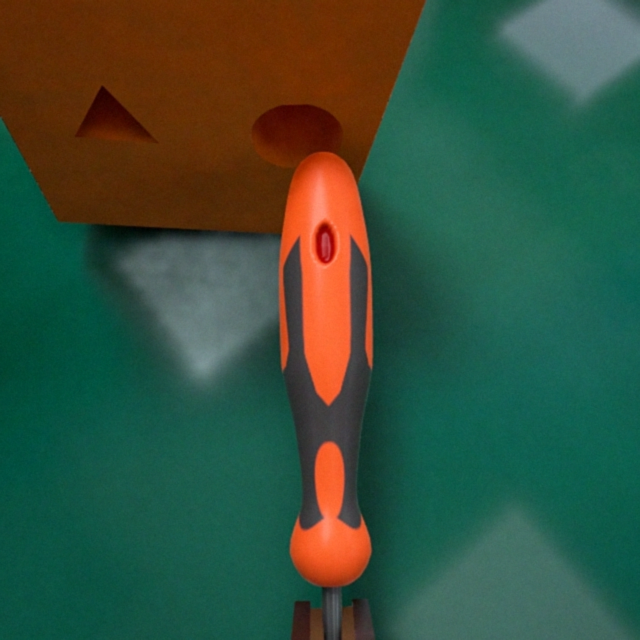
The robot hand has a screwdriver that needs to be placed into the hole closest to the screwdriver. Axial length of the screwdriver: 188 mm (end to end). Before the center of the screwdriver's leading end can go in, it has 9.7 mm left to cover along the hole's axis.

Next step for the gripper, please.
Tilt the screwdriver's tail end 8.6 degrees closer to the camera, pivoting on its leading end. Move the screwdriver 7.2 mm left and 3.6 mm farther from the camera. Then slide it straight in.
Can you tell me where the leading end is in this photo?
(322, 156)
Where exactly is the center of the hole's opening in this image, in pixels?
(297, 138)
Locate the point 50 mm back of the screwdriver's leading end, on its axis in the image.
(326, 329)
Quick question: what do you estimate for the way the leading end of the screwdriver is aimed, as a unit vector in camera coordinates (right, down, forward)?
[-0.02, -0.97, 0.23]
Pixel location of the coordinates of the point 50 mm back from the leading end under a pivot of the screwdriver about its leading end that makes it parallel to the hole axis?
(330, 320)
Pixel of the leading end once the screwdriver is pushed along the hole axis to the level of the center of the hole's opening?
(321, 129)
